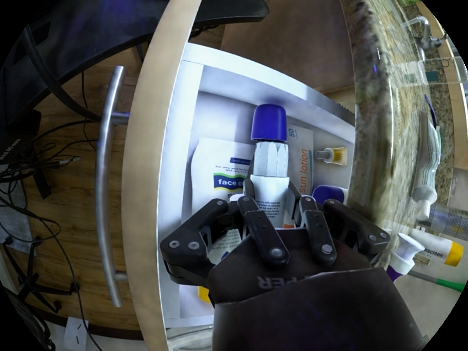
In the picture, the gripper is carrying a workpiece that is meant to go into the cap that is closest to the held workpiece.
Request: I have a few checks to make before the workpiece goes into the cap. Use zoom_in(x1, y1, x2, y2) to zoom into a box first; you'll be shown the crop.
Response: zoom_in(240, 100, 370, 230)
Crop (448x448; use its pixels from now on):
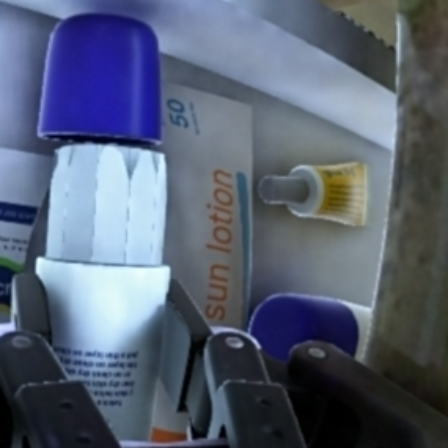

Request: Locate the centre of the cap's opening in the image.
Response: (99, 139)

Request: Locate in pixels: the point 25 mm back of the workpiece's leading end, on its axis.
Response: (103, 244)

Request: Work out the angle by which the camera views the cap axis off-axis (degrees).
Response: 86

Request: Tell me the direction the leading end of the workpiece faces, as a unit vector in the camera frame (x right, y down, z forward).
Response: [0.06, -1.00, -0.06]

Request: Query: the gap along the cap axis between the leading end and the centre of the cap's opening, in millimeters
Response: 4.2

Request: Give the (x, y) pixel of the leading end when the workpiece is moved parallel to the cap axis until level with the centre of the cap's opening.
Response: (109, 138)
